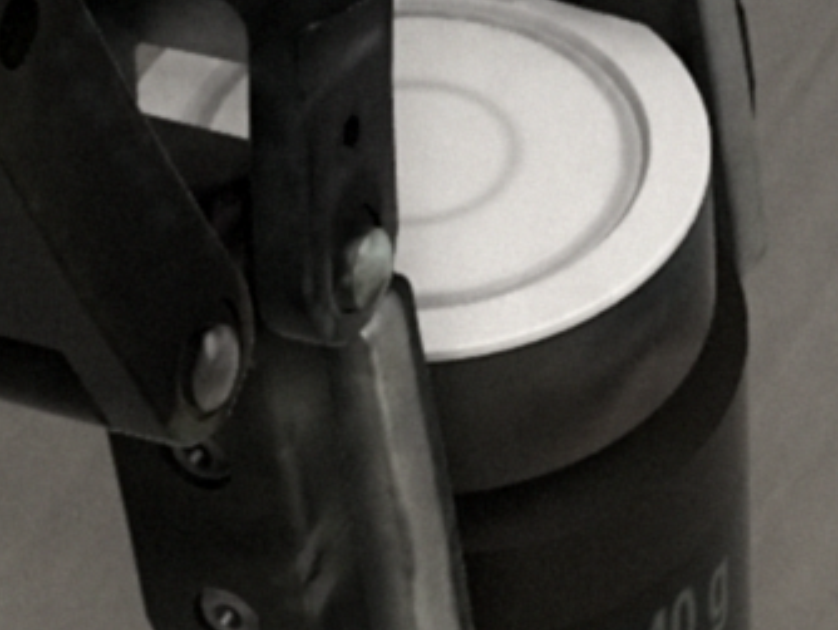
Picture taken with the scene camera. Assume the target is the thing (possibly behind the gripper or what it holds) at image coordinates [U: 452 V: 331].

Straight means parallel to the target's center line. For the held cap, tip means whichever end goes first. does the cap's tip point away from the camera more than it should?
no

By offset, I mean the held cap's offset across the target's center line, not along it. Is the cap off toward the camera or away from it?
away

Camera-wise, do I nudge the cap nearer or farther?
nearer

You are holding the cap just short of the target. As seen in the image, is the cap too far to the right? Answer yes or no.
No

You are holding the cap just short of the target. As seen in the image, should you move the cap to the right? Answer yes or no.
Yes

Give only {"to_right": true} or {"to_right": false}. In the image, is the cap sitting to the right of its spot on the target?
{"to_right": false}
